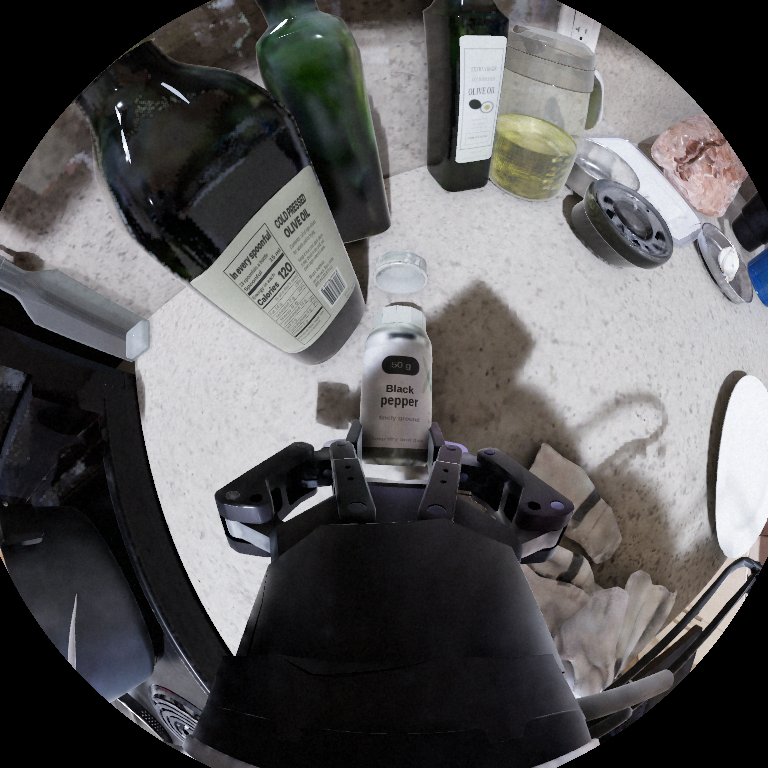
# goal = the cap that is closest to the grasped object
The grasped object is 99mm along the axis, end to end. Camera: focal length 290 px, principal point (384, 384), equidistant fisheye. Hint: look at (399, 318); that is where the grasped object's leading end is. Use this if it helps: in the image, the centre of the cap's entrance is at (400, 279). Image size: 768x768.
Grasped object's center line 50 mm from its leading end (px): (397, 388)
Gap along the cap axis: 36.6 mm
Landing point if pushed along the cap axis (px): (400, 276)
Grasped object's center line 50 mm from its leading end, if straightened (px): (396, 388)
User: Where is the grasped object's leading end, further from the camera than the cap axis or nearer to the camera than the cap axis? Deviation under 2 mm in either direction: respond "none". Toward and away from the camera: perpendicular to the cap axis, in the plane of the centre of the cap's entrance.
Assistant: Nearer
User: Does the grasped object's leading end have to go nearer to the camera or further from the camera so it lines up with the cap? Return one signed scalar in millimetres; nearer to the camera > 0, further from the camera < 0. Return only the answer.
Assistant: -4.5
